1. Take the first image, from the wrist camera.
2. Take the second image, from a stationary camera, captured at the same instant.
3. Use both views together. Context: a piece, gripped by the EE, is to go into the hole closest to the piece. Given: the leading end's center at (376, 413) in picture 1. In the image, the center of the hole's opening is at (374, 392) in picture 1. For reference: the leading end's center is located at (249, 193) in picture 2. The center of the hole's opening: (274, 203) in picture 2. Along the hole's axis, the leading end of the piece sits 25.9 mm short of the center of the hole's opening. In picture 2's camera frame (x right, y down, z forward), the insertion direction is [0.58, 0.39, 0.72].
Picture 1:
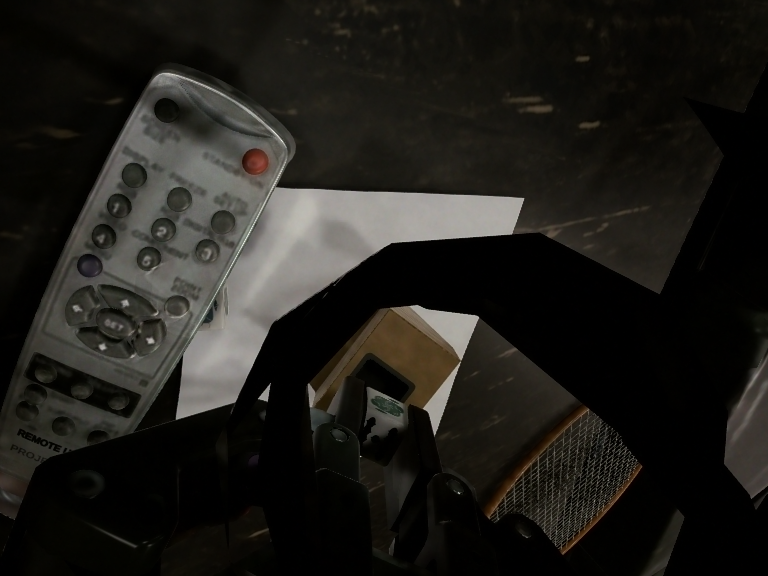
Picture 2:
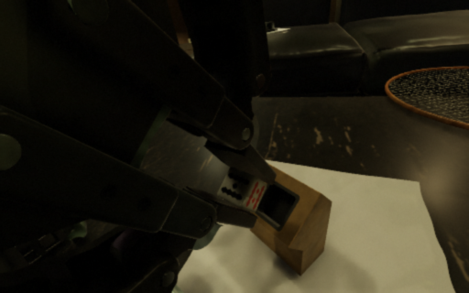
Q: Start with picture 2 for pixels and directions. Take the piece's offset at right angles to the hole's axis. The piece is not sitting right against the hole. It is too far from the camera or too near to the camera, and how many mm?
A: Too far from the camera, by 1.5 mm.
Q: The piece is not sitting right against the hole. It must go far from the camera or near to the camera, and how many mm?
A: Near to the camera, by 1.5 mm.
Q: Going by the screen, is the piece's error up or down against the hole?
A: The error is down on the screen.
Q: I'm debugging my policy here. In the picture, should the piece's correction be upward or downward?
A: Upward
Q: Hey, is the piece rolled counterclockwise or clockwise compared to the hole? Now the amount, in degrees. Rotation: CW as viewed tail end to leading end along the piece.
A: Counterclockwise, 9.2°
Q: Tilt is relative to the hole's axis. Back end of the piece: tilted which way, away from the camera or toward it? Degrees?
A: Toward the camera, 6.3°
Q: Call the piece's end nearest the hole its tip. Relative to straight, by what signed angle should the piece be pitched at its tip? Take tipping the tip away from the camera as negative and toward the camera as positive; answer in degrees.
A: +6.3°
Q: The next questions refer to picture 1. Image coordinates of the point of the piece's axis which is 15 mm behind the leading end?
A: (376, 437)
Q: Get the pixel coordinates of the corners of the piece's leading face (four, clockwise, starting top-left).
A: (366, 384), (408, 404), (386, 442), (344, 422)
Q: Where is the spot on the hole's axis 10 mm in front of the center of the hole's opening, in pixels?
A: (375, 401)
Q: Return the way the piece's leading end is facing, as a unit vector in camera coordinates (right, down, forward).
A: [-0.01, -0.27, 0.96]
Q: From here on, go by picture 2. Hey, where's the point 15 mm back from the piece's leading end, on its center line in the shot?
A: (235, 185)
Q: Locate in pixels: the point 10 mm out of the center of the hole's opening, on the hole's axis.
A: (266, 200)
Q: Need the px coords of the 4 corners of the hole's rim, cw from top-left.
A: (271, 182), (296, 198), (278, 227), (255, 209)
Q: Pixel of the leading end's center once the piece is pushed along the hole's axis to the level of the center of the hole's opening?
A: (272, 203)
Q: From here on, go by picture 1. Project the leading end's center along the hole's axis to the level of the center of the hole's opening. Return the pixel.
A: (375, 388)
